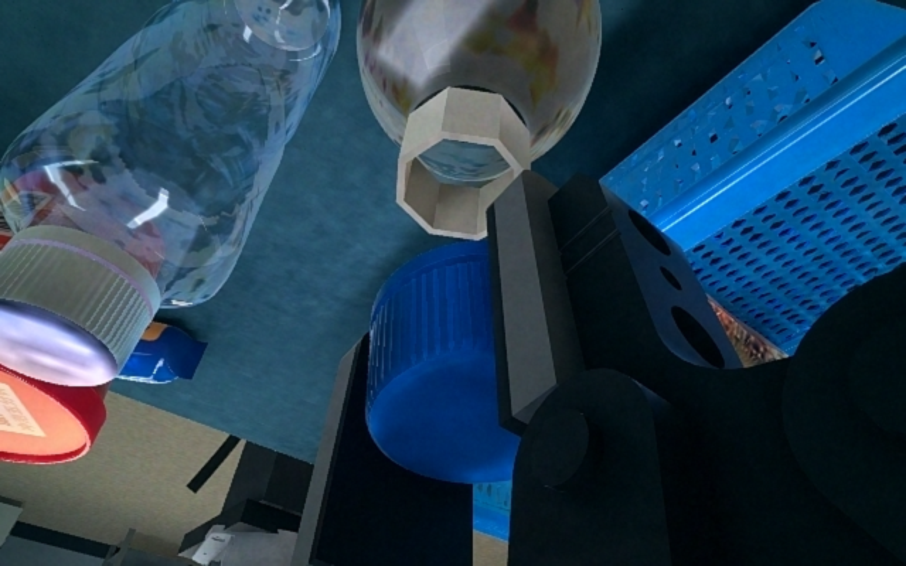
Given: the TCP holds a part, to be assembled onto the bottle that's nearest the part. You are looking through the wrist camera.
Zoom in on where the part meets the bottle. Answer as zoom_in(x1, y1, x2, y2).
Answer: zoom_in(140, 0, 670, 530)
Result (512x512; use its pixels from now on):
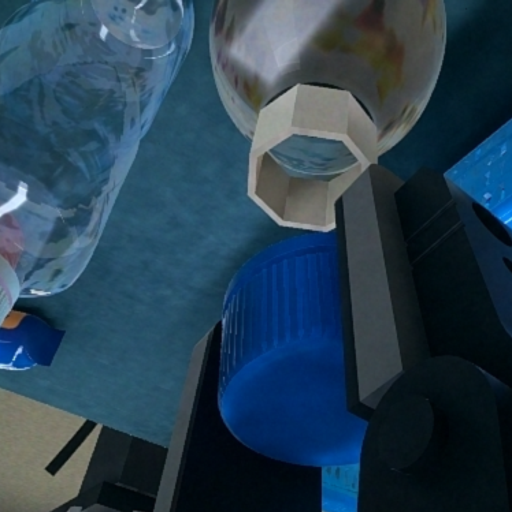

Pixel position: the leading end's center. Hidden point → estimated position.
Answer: [326, 310]

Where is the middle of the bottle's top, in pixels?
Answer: [310, 183]

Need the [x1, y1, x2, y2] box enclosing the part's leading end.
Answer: [224, 230, 427, 372]

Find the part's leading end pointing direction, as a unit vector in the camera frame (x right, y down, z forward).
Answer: [-0.03, -0.67, 0.74]

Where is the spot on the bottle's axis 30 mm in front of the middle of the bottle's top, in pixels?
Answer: [296, 307]

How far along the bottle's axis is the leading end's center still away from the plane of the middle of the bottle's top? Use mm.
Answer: 30.3 mm

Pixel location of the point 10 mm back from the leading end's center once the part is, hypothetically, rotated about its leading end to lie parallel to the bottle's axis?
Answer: [322, 367]

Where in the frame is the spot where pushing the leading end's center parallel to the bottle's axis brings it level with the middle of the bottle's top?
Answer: [334, 184]

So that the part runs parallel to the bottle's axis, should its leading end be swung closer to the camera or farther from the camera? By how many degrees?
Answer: 5° closer

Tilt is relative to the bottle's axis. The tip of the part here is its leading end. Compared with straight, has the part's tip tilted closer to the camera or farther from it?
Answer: Farther from the camera.

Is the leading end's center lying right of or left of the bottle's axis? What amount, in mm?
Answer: 4.5 mm right

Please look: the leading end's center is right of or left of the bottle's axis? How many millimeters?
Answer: 4.5 mm right

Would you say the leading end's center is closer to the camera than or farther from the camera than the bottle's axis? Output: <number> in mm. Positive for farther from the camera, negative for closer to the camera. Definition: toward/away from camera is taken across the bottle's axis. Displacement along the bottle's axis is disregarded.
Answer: -0.2

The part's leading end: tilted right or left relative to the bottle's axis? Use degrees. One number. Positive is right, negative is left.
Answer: -6

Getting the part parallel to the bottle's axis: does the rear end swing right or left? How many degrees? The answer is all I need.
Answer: 6° left
